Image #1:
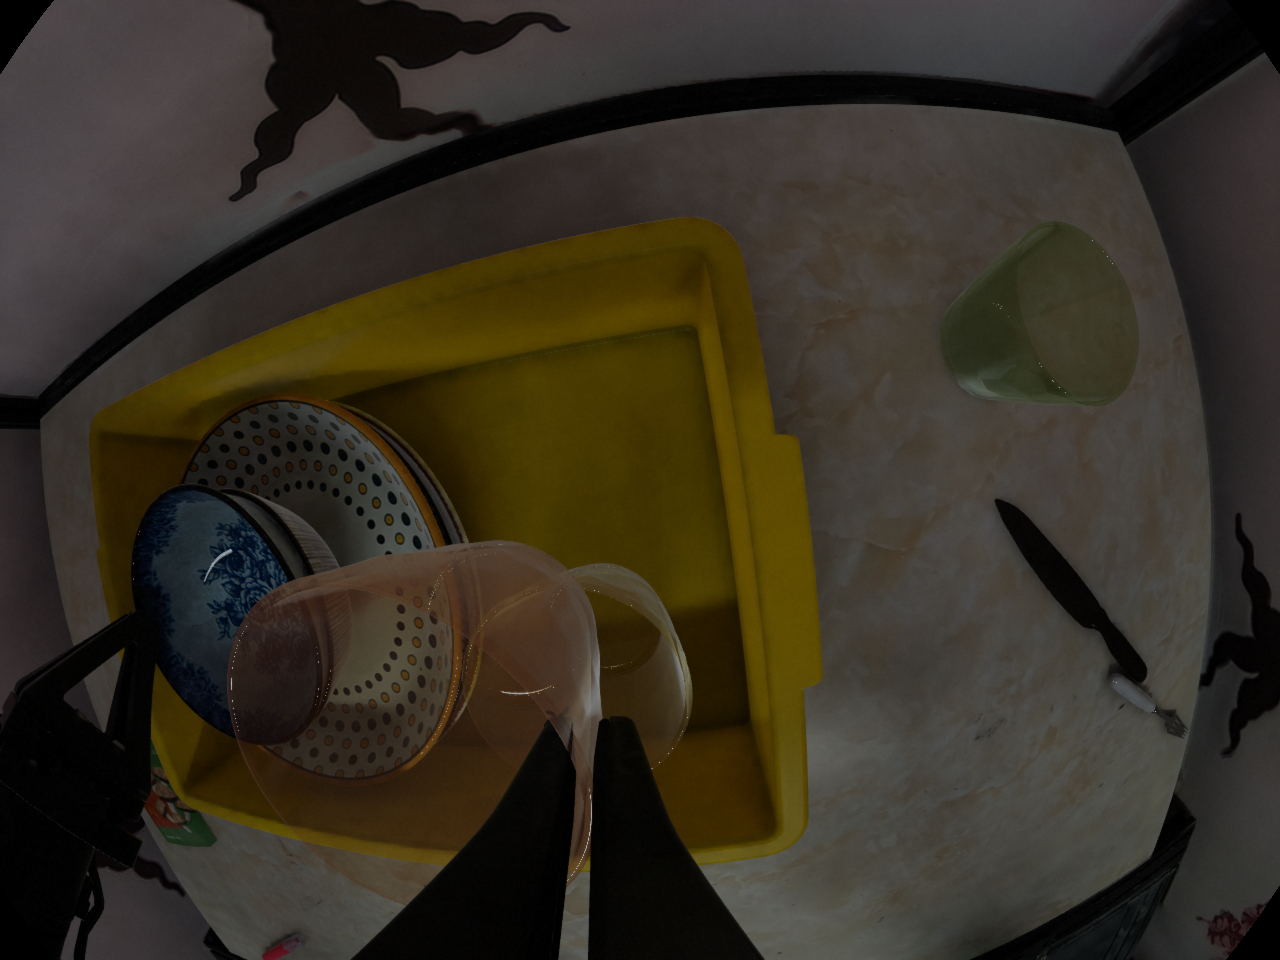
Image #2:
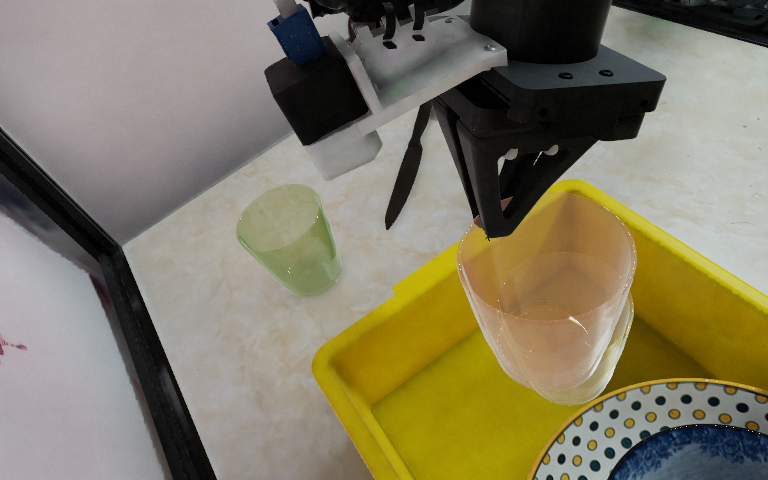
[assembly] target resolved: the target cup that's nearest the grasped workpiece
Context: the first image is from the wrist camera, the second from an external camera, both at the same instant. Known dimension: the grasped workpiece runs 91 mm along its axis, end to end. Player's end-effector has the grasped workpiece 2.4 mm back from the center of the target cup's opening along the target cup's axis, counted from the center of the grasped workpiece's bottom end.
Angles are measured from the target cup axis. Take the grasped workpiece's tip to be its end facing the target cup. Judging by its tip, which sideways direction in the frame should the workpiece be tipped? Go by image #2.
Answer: Right

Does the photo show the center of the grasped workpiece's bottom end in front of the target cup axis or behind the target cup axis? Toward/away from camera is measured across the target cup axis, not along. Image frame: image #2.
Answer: in front

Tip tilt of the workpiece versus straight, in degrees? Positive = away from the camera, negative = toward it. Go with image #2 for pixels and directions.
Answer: -2°
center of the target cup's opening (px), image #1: (572, 696)
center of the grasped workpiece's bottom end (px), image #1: (508, 627)
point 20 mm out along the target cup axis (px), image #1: (561, 722)
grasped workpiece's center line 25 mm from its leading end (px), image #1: (484, 655)
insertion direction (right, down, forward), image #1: [0.06, -0.04, 1.00]
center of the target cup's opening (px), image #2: (562, 303)
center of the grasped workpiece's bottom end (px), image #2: (546, 345)
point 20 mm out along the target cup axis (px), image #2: (560, 285)
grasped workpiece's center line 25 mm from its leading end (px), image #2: (545, 323)
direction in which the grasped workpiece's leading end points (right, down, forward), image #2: [0.24, 0.65, 0.72]
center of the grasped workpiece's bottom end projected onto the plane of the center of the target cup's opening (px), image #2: (546, 347)
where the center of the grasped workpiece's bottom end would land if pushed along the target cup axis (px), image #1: (510, 625)
